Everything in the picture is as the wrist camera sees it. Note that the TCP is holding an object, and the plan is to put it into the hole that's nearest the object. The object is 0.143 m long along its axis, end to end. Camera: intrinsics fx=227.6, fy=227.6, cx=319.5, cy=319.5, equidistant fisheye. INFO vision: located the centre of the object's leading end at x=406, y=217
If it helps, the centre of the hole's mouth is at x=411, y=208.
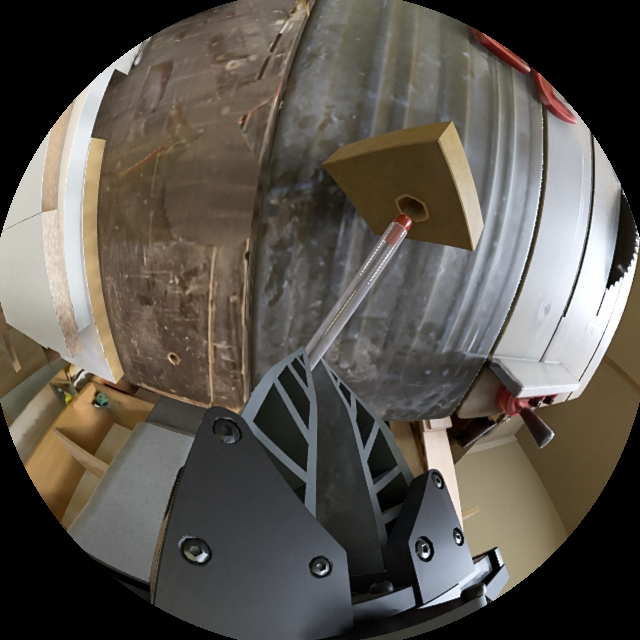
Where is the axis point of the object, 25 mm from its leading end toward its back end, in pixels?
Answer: x=373, y=265
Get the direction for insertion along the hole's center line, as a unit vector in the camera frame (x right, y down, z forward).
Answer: [0.57, -0.82, 0.05]
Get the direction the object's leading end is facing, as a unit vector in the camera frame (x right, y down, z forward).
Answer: [0.56, -0.81, -0.16]
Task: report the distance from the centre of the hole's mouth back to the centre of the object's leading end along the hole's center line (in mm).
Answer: 7.7
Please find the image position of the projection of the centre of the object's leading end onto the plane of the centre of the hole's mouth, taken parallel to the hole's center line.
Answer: x=413, y=205
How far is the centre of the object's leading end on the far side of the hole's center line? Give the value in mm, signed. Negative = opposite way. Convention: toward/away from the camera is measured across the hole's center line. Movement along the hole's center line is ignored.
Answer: -2.3
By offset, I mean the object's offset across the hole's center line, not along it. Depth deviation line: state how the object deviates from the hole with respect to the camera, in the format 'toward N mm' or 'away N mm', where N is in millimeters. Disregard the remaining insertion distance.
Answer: toward 2.3 mm
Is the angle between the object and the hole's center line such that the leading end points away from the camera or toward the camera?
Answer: Toward
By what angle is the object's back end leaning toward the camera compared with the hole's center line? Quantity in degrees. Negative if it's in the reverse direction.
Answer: -12
